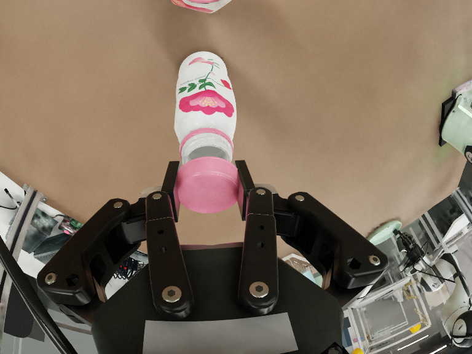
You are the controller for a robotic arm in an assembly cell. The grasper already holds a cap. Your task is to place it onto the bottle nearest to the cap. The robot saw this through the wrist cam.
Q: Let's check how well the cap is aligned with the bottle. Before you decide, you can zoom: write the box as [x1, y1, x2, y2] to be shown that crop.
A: [180, 100, 290, 210]
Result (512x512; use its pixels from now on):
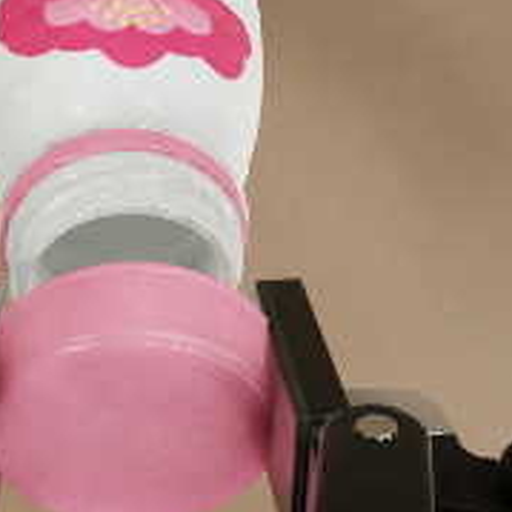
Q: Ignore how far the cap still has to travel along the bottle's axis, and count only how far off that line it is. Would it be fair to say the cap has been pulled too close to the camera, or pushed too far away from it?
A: pulled
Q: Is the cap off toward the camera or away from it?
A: toward
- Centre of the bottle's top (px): x=127, y=293
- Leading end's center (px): x=131, y=376
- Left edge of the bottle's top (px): x=15, y=301
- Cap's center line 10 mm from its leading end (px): x=133, y=432
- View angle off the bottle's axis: 42°
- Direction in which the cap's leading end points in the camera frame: [-0.12, -0.71, 0.69]
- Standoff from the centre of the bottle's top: 22 mm
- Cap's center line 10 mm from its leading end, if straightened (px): x=135, y=432
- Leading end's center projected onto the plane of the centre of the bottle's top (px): x=123, y=268
